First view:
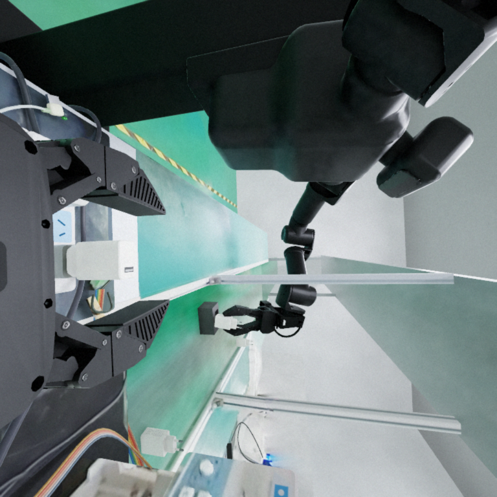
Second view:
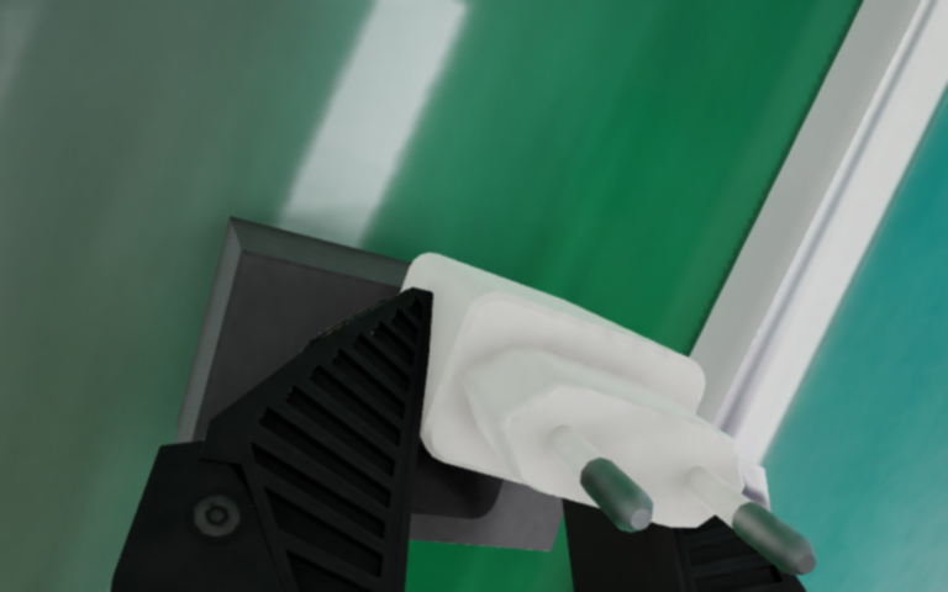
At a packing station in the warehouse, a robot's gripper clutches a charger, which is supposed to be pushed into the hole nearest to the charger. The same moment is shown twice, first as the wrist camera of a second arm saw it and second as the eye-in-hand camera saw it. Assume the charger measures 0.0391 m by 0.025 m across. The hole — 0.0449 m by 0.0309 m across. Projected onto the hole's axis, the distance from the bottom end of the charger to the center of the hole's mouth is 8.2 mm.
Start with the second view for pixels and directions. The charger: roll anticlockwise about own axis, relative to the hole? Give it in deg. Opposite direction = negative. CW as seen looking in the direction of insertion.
-4

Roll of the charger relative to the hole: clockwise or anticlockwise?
Clockwise

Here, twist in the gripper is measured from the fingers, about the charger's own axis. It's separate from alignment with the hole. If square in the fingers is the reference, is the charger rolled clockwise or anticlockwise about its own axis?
Anticlockwise

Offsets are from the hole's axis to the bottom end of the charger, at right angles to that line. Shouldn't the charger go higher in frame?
No

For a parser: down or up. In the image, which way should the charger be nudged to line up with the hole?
down

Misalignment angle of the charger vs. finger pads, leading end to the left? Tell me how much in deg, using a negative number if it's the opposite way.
0

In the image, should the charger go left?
Yes

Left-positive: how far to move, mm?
10.7 mm

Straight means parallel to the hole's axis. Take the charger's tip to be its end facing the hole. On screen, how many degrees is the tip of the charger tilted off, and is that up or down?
4°, down

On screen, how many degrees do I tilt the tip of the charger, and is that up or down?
4°, up

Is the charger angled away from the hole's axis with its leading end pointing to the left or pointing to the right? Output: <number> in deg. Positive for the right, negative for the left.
7
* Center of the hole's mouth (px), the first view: [217, 316]
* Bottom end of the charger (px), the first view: [216, 320]
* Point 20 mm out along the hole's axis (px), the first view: [222, 316]
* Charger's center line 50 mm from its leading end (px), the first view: [230, 323]
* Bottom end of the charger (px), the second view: [481, 331]
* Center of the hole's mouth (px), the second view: [424, 451]
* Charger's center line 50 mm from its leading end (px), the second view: [567, 405]
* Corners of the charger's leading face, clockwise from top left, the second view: [416, 245], [581, 305], [540, 410], [374, 359]
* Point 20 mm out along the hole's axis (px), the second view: [453, 494]
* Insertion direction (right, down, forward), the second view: [-0.36, -0.23, 0.90]
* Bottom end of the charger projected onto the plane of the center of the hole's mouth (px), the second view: [467, 321]
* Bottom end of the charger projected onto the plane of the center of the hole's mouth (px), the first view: [213, 320]
